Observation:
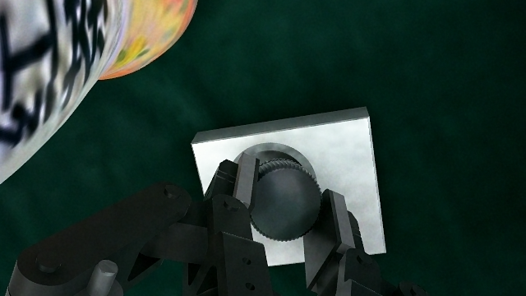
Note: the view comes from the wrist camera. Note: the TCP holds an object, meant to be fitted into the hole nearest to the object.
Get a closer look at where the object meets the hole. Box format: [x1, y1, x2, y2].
[210, 80, 400, 270]
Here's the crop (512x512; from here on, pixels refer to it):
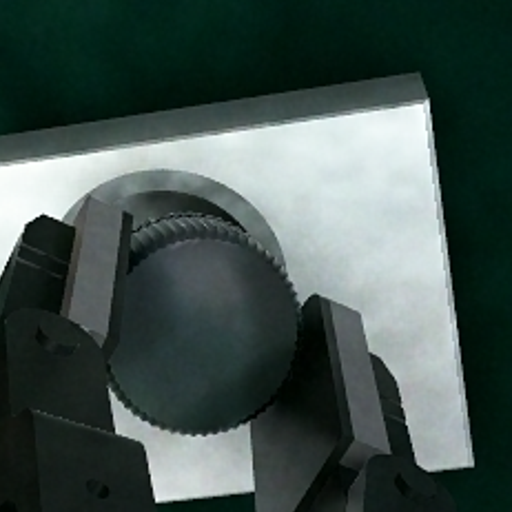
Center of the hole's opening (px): (164, 283)
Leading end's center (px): (183, 312)
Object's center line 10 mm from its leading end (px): (193, 325)
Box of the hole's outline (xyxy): [65, 190, 264, 372]
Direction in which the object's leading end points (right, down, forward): [-0.12, -0.10, 0.99]
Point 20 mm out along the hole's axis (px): (155, 343)
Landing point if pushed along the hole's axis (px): (186, 284)
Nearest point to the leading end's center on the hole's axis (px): (160, 311)
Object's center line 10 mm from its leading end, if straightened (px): (179, 343)
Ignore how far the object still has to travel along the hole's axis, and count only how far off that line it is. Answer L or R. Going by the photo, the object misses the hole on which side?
R
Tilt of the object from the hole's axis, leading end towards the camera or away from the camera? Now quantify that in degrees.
17° away
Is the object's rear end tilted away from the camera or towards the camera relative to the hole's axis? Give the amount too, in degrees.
17° towards
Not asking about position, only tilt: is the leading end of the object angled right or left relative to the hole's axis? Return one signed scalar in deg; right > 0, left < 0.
-10
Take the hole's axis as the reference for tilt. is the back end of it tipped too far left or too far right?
right
